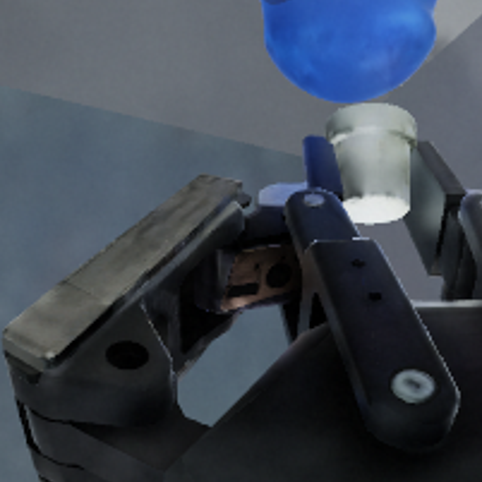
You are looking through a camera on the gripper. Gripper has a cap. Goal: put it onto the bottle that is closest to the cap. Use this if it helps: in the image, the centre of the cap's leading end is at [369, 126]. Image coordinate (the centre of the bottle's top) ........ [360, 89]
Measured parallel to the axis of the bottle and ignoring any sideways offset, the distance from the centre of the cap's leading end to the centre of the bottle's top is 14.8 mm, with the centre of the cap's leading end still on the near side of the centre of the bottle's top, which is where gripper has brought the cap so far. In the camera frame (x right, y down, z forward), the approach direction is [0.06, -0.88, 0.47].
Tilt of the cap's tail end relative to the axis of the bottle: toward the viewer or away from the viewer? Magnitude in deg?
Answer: Away, 1 degree

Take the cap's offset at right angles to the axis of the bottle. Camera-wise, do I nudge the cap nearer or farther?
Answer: farther

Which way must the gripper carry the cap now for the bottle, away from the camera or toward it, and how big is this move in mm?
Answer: Away from the camera, 3.8 mm.

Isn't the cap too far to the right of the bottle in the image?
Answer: Yes

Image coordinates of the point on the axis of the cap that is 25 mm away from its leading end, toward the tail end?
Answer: [372, 211]

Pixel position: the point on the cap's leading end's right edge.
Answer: [415, 124]

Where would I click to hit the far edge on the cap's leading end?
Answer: [370, 147]

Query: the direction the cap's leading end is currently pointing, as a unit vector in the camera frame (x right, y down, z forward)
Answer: [0.07, -0.89, 0.45]

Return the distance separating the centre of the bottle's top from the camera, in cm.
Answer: 17.9 cm

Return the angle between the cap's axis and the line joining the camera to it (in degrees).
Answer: 61 degrees

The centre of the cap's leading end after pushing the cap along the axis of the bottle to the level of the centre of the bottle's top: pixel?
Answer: [365, 81]

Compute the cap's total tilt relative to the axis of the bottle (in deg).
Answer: 1 degree
